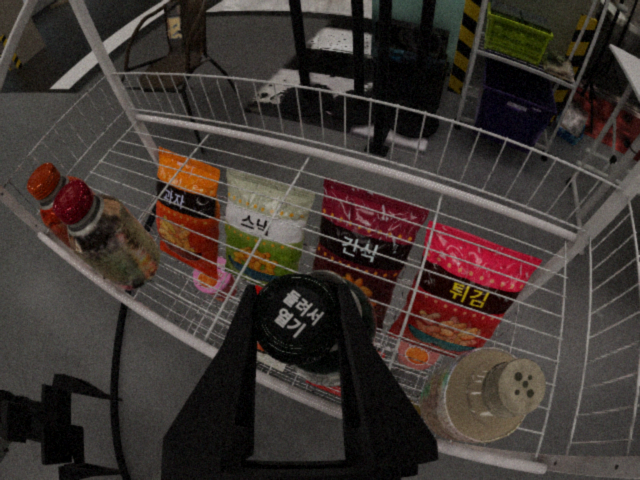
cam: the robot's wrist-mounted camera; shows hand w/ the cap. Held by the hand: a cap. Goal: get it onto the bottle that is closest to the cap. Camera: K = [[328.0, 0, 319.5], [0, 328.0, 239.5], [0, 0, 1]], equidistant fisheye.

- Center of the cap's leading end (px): [296, 323]
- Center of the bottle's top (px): [319, 298]
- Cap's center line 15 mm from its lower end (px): [296, 314]
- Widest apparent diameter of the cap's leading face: 85 px
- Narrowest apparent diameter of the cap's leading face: 81 px
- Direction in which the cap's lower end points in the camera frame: [-0.06, 0.49, 0.87]
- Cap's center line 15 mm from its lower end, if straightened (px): [291, 314]
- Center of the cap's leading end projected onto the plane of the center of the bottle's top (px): [300, 330]
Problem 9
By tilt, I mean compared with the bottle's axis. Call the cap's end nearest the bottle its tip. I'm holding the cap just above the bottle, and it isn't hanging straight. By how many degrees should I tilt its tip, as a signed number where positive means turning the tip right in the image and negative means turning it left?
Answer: 7°
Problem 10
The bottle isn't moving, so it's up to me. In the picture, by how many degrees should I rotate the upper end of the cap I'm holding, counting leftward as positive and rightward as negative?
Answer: 7°
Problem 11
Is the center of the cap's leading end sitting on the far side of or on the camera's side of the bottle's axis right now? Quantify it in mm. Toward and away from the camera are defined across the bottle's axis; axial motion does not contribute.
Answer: Camera's side, 12.6 mm
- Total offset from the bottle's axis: 18.9 mm
